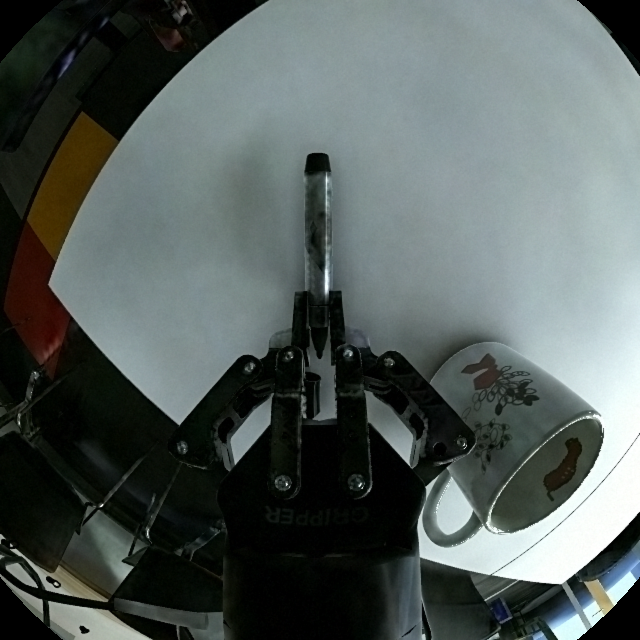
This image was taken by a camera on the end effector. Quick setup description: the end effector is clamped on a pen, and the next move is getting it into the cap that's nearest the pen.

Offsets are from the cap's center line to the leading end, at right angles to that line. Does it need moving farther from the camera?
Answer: Yes.
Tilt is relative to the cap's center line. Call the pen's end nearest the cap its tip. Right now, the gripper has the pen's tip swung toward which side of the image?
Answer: Right
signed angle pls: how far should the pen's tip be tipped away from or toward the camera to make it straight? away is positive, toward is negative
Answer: -7°
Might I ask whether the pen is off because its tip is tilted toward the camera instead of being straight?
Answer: No
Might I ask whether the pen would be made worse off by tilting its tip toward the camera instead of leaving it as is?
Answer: No
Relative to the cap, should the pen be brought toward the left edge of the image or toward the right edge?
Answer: It should be brought toward the left edge.
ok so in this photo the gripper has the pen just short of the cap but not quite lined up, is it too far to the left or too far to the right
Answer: too far to the right
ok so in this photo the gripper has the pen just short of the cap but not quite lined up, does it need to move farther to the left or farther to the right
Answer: farther to the left
